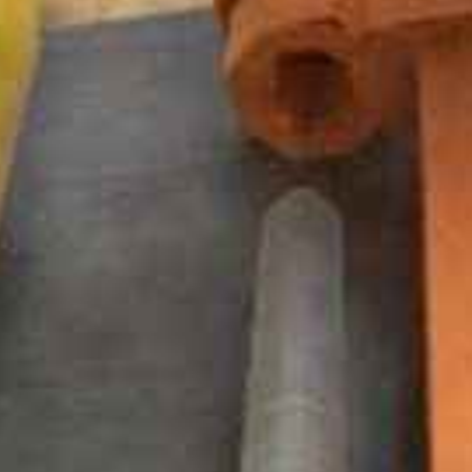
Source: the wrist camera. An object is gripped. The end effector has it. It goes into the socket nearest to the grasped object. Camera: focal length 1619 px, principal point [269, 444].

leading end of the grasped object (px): [303, 201]
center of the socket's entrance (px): [310, 92]
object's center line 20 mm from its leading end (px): [298, 325]
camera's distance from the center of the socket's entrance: 13.3 cm
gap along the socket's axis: 9 mm
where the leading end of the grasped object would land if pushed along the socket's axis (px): [306, 128]
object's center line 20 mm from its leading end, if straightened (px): [295, 384]
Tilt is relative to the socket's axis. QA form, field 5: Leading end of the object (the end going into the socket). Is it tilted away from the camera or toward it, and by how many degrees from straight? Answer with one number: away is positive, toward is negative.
15°
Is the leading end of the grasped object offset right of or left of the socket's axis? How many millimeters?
0 mm
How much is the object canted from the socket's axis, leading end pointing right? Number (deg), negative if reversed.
0
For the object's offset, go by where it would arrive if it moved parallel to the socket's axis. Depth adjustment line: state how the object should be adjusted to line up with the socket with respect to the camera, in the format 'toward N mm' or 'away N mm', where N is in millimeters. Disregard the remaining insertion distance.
toward 4 mm
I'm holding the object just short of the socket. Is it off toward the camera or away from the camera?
It's off away from the camera.
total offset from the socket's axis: 4 mm
